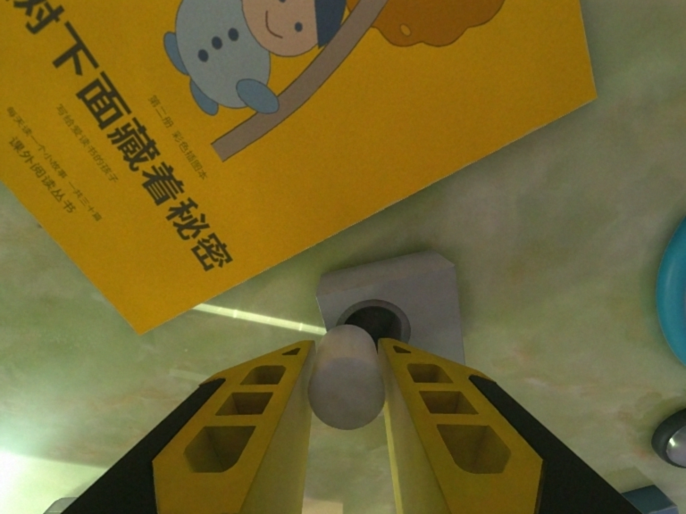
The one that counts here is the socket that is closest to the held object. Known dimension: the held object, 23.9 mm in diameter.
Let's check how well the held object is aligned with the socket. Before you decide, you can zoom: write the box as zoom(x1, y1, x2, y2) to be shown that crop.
zoom(230, 240, 430, 440)
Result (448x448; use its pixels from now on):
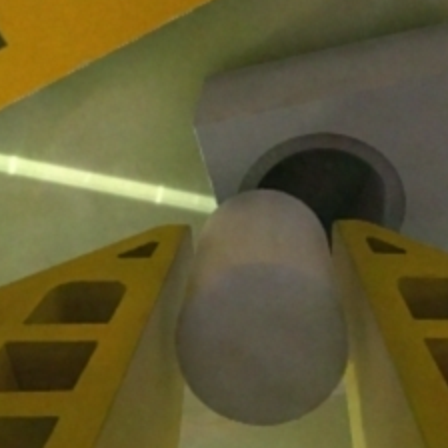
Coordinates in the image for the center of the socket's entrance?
(320, 209)
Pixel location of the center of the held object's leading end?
(262, 253)
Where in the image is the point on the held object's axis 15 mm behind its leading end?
(262, 300)
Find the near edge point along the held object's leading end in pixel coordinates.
(255, 189)
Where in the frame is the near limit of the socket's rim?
(315, 148)
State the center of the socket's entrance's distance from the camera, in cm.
10.2 cm
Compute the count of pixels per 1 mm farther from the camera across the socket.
4.6
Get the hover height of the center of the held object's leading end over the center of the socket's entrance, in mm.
3.2
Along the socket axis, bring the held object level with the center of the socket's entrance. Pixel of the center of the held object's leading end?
(262, 241)
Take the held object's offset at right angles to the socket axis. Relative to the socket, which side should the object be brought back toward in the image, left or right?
Right
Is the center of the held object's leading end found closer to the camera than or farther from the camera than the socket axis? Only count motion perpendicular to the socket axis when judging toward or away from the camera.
farther
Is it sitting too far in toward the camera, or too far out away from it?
Too far out away from it
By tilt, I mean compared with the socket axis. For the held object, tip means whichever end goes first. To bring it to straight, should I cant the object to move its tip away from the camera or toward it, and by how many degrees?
Tip toward the camera, 13°
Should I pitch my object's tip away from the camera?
No.
